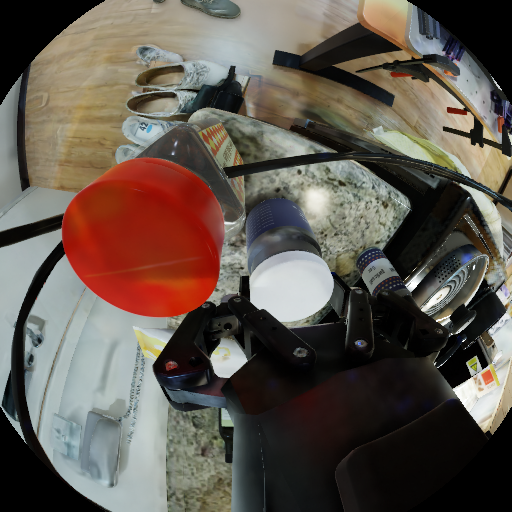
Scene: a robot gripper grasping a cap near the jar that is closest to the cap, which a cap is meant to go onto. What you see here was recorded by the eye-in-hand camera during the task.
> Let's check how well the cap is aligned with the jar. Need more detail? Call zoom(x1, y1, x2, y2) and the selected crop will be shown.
zoom(230, 200, 360, 330)
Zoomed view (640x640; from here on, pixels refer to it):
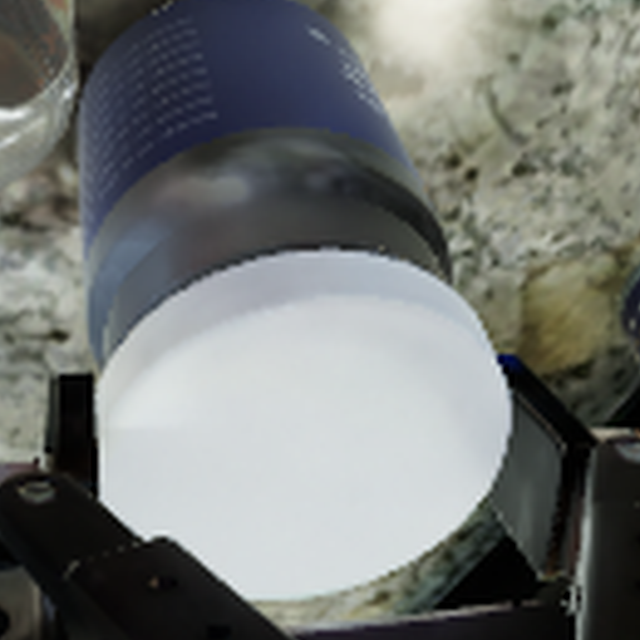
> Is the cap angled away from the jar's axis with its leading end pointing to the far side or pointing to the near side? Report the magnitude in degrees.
far side, 7 degrees
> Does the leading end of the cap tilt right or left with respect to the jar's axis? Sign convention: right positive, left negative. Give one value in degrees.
0
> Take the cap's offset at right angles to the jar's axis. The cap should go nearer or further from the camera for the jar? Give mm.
Nearer, 3.6 mm.
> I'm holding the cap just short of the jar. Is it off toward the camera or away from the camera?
It's off away from the camera.
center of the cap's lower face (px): (296, 421)
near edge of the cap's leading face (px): (254, 255)
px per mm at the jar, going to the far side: 4.1
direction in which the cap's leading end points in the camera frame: [-0.03, -0.57, 0.82]
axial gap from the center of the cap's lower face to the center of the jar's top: 5.4 mm
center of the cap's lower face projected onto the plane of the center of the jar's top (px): (290, 396)
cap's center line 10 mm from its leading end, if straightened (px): (308, 471)
